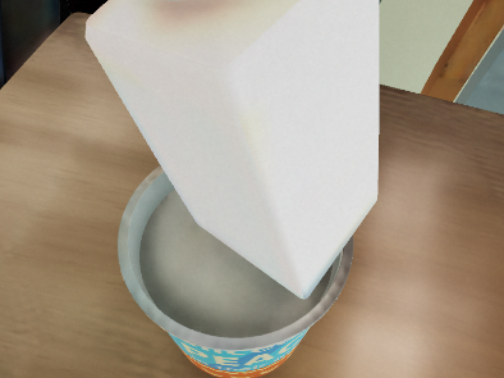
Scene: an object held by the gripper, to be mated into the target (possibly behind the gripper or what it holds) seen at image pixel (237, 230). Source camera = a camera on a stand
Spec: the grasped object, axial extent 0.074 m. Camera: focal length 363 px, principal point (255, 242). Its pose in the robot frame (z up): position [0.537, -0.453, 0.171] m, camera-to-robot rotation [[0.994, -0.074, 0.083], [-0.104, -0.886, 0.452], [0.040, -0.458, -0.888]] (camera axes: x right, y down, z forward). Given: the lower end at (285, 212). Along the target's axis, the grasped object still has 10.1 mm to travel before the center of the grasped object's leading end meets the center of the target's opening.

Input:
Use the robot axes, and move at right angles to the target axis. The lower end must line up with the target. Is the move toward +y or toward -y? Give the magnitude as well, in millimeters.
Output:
+y, 1 mm
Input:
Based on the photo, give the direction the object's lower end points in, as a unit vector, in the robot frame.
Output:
[0.25, -0.01, -0.97]
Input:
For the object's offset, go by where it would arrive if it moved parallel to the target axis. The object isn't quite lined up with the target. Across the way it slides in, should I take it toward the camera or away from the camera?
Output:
toward
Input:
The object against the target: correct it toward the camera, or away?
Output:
toward the camera
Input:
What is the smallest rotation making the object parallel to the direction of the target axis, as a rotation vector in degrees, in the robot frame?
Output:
[0, 14, 0]
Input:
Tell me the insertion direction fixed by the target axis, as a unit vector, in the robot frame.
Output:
[0.00, 0.00, -1.00]
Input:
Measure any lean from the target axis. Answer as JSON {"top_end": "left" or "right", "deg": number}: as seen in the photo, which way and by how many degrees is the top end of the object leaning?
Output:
{"top_end": "left", "deg": 14}
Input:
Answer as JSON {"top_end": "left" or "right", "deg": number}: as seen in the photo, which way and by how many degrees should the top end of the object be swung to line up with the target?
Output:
{"top_end": "right", "deg": 14}
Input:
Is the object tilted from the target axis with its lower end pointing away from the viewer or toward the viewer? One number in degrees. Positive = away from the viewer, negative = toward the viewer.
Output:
2
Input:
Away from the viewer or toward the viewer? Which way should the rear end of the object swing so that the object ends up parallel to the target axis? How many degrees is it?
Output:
away, 2°
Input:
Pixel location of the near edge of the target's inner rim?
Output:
(223, 337)
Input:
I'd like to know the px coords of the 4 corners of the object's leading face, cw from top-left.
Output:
(269, 141), (383, 200), (304, 302), (195, 223)
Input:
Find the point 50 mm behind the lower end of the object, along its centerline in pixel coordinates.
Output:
(237, 34)
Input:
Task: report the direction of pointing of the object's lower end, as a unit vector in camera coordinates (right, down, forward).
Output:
[0.21, 0.43, 0.88]
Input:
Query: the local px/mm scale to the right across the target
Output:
3.5
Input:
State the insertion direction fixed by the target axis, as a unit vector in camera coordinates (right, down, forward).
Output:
[-0.04, 0.46, 0.89]
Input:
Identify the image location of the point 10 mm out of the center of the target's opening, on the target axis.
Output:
(237, 211)
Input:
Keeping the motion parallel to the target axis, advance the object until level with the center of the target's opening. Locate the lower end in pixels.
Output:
(281, 230)
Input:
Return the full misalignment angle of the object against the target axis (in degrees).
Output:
14°
